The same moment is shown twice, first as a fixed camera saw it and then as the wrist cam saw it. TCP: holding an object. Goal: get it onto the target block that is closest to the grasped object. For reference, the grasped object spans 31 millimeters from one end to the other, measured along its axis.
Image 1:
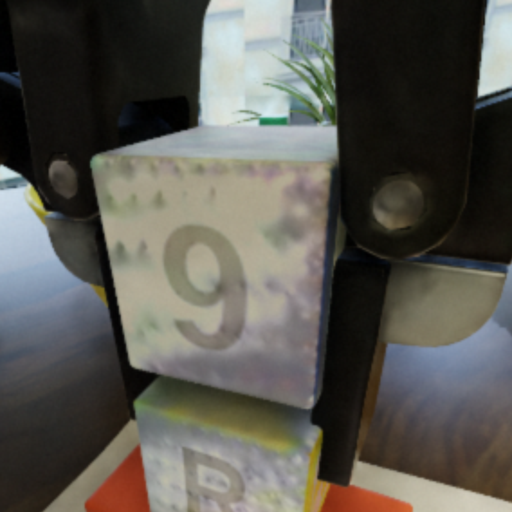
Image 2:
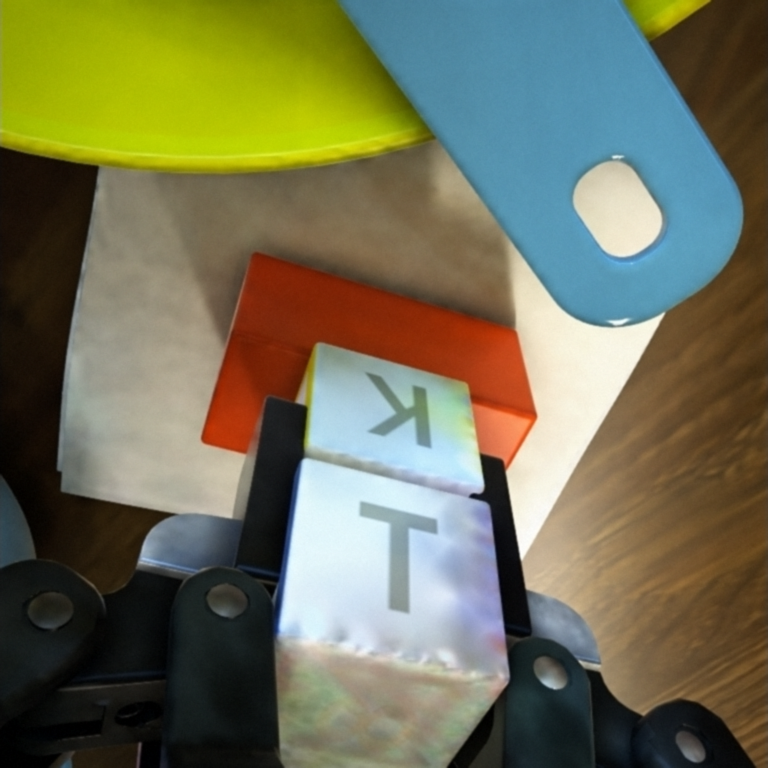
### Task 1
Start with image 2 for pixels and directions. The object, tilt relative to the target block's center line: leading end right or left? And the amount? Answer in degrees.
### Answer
right, 1.0°
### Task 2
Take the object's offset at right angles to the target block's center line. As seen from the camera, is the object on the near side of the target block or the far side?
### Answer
near
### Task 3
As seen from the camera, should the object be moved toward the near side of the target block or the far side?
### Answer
far
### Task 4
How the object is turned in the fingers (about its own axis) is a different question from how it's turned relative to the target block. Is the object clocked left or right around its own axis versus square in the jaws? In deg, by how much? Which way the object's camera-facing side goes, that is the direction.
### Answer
left, 0.4°
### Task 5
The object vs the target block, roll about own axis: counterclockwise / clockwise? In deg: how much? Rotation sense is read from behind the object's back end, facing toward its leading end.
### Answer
counterclockwise, 0.2°
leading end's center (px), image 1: (252, 341)
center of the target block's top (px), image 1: (251, 373)
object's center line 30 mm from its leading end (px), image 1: (249, 144)
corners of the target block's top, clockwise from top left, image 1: (129, 400), (213, 319), (358, 349), (311, 455)
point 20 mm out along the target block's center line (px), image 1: (252, 259)
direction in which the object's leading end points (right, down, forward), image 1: [0.04, 0.83, 0.56]
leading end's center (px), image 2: (368, 542)
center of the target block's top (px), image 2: (369, 529)
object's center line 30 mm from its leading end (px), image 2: (361, 717)
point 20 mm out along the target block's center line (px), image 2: (368, 631)
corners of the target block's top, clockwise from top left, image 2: (306, 443), (488, 488), (422, 603), (259, 567)
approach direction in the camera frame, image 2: [0.00, -0.60, 0.80]
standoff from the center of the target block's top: 5 mm
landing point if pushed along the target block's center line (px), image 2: (368, 519)
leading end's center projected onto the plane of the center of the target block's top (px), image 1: (251, 365)
